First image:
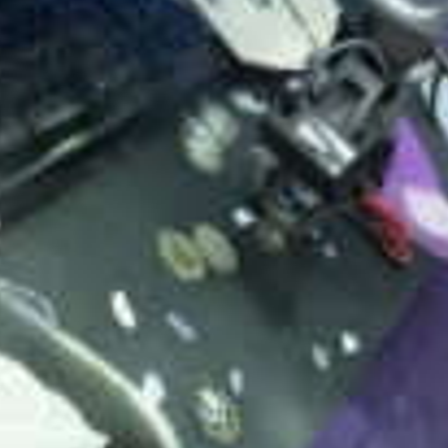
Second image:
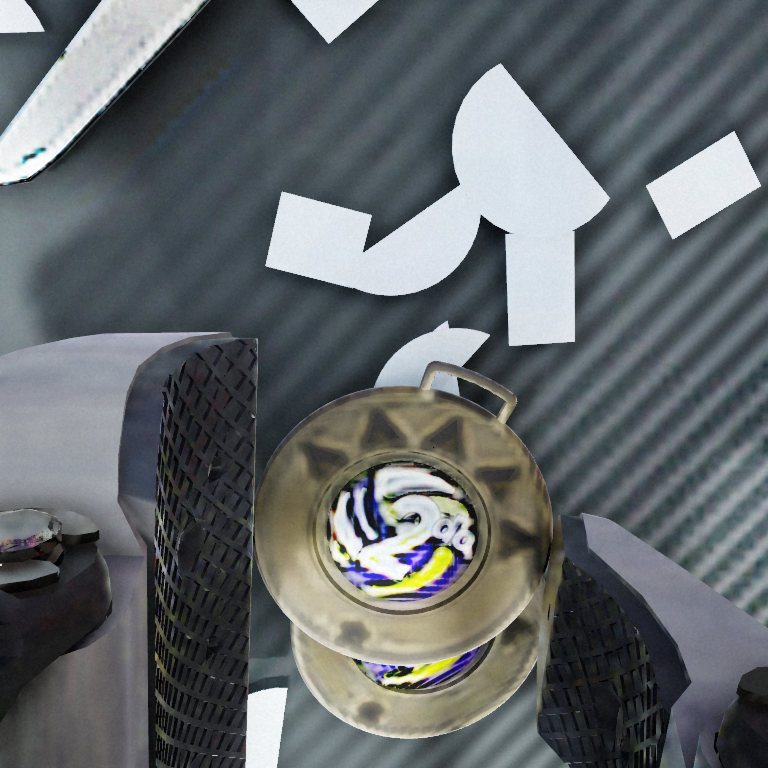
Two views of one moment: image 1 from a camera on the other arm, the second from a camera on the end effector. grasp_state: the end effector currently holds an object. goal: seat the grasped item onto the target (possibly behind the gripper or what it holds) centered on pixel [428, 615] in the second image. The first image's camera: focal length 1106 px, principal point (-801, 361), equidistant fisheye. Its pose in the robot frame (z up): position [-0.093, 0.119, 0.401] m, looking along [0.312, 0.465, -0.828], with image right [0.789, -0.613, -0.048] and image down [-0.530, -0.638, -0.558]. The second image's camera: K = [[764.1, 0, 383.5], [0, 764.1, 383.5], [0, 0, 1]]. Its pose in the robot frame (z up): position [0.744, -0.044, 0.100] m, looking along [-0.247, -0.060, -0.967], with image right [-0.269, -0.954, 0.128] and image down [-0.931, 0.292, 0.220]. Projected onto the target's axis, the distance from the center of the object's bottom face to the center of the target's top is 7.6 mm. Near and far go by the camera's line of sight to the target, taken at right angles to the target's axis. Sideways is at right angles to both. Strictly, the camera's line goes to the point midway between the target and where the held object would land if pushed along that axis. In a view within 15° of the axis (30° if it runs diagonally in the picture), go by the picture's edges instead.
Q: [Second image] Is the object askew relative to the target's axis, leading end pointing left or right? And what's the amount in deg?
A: 8° right

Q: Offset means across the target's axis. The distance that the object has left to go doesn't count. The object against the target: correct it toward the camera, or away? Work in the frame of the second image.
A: away

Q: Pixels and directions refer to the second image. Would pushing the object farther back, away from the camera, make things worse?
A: No
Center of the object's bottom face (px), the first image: (286, 218)
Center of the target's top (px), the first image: (276, 237)
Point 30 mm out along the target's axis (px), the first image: (299, 209)
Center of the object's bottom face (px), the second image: (407, 516)
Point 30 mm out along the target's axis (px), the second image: (481, 762)
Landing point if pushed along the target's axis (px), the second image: (398, 494)
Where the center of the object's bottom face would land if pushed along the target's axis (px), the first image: (280, 225)

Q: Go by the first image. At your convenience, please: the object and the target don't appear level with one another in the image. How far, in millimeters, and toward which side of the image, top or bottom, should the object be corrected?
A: Toward the bottom, 3.2 mm
